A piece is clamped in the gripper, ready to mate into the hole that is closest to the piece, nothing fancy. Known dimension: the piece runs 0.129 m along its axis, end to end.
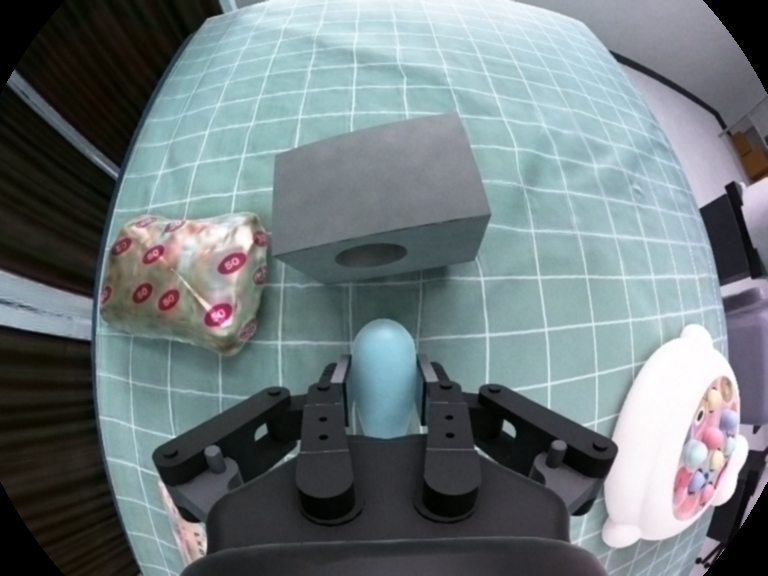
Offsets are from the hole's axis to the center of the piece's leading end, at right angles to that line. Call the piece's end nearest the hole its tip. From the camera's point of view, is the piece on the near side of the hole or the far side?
The far side.

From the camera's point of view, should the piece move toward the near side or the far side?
Toward the near side.

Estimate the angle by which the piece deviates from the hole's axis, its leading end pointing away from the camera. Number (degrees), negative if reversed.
-3

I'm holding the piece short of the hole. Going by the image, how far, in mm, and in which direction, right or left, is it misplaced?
2.0 mm, right

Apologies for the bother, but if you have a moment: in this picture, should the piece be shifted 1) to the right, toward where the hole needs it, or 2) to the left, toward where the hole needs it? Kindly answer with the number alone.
2

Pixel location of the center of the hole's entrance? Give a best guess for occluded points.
(371, 256)

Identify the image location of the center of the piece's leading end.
(383, 318)

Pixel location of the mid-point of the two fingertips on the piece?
(383, 376)

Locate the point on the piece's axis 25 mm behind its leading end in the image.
(384, 369)

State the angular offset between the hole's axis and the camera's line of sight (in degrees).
71°

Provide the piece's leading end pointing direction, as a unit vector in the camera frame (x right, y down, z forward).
[-0.02, -0.99, 0.17]

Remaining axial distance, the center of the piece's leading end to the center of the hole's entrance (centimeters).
3.15 cm

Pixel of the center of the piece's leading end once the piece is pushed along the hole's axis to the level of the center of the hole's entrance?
(375, 257)

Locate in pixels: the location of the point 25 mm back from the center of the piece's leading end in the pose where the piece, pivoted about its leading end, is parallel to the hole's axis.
(389, 369)

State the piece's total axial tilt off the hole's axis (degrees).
7°
